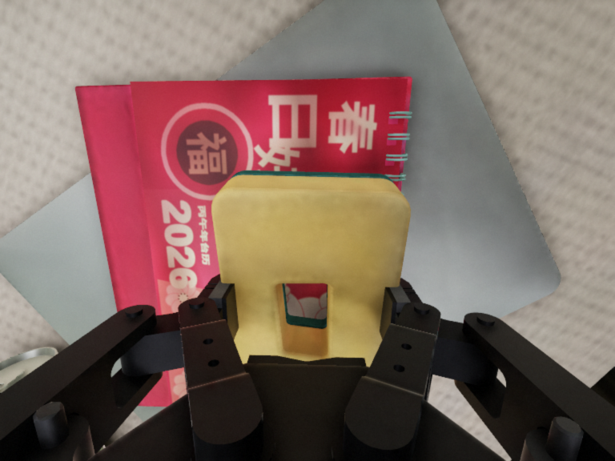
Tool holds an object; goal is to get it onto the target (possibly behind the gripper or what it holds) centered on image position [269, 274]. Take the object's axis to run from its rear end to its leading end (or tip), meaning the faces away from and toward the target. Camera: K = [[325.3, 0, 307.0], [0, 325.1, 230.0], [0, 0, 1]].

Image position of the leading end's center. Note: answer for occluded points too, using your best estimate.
(309, 282)
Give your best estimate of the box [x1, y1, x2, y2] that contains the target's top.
[124, 76, 408, 420]
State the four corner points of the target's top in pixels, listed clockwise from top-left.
(124, 76), (408, 78), (377, 420), (170, 412)
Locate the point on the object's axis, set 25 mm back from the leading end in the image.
(308, 315)
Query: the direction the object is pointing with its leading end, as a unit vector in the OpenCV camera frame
[0.02, -0.41, 0.91]
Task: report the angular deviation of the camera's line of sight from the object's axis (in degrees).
34°
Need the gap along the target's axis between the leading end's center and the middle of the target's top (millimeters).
29.4 mm
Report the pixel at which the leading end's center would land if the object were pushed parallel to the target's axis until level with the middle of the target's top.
(310, 260)
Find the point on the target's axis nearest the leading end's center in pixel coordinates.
(260, 298)
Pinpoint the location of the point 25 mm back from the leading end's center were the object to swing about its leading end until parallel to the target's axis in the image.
(307, 309)
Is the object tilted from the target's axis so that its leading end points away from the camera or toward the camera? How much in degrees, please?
toward, 7°
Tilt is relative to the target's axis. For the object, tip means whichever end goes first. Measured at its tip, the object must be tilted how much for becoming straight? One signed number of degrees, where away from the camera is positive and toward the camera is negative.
+7°
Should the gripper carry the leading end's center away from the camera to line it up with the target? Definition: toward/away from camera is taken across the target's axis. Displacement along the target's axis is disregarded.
yes
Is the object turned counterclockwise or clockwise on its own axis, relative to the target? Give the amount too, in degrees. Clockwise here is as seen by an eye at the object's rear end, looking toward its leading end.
clockwise, 1°
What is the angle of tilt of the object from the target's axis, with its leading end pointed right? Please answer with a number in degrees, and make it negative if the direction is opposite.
-2
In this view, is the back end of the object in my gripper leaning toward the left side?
No
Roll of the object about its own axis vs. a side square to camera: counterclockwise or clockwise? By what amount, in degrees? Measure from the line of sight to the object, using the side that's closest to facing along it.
0°
